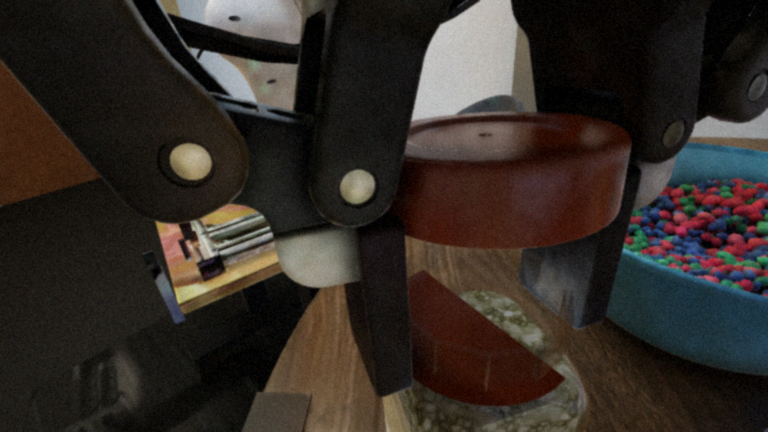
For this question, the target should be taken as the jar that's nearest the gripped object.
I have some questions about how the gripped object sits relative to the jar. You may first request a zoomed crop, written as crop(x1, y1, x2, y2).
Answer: crop(290, 22, 700, 432)
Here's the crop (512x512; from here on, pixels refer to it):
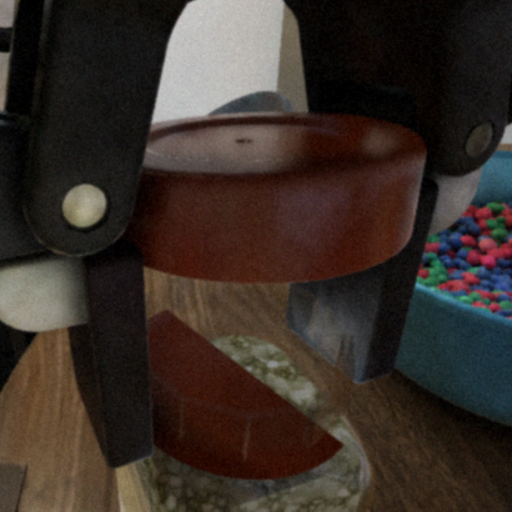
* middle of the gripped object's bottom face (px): [241, 214]
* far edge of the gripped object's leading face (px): [246, 175]
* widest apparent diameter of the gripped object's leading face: 314 px
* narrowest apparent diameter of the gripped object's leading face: 109 px
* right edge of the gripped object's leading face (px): [407, 218]
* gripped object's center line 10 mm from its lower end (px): [243, 149]
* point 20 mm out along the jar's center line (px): [244, 229]
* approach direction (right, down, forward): [0.06, 0.87, 0.49]
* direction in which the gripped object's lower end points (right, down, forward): [0.08, 0.92, 0.39]
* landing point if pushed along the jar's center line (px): [232, 328]
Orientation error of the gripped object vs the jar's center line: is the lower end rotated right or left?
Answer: right
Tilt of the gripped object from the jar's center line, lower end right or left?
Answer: right
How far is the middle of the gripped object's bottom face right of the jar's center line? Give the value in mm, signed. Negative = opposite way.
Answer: -0.5
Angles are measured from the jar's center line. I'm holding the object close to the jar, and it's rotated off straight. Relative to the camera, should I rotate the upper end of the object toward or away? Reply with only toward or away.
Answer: toward
